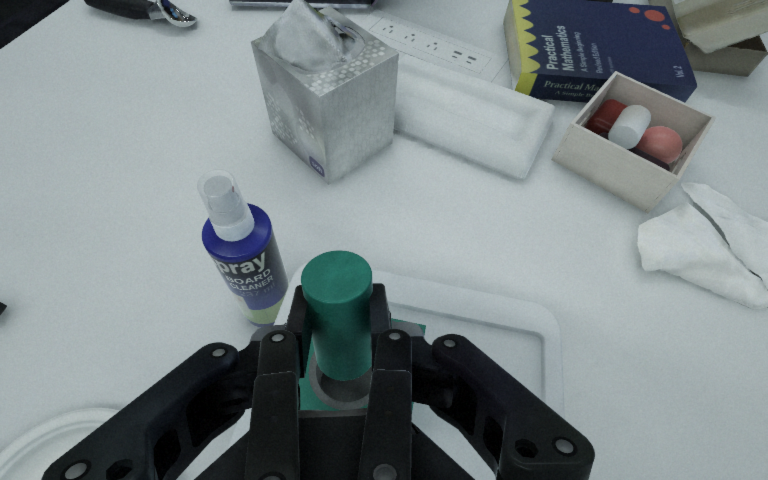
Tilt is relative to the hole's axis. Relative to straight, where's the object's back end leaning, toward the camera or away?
It's leaning away from the camera.

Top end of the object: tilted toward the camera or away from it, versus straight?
Away
